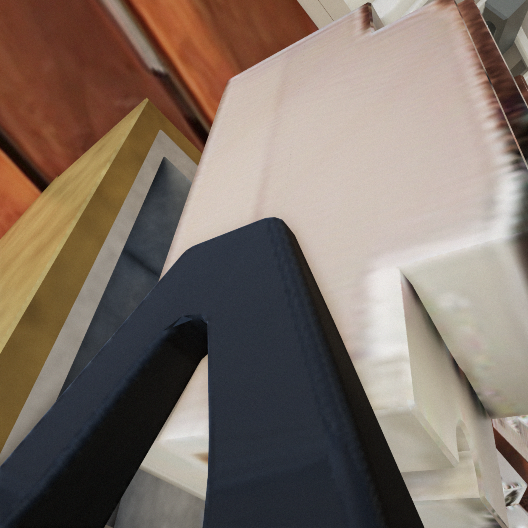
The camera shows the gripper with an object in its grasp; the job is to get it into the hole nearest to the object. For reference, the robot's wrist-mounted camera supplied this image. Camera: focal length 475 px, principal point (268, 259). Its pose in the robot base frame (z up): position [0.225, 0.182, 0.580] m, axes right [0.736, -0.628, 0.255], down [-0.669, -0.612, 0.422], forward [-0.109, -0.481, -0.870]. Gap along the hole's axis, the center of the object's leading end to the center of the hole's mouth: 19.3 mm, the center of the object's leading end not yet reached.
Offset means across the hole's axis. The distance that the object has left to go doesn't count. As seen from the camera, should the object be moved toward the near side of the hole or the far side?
far
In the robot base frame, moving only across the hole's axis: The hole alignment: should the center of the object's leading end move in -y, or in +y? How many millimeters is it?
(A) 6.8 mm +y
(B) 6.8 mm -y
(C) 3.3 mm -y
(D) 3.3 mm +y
C
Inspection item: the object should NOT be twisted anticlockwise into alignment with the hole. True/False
True
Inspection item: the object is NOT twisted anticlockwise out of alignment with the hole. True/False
False
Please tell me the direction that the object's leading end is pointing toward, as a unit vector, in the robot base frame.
[-0.86, 0.12, -0.50]
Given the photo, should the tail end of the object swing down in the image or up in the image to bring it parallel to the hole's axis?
Up
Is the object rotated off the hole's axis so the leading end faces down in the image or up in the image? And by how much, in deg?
Up, 9°
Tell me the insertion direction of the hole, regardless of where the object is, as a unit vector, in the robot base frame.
[-0.91, 0.00, -0.42]
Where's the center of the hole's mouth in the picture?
(186, 320)
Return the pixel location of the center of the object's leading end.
(248, 268)
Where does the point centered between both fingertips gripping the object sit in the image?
(309, 316)
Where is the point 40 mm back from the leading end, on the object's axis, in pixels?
(476, 190)
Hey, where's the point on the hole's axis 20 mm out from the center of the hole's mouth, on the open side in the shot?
(262, 280)
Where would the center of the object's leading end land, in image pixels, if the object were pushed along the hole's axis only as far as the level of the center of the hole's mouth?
(175, 309)
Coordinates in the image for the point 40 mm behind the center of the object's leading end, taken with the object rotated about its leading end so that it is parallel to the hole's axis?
(459, 151)
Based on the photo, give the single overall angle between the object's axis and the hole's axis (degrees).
9°
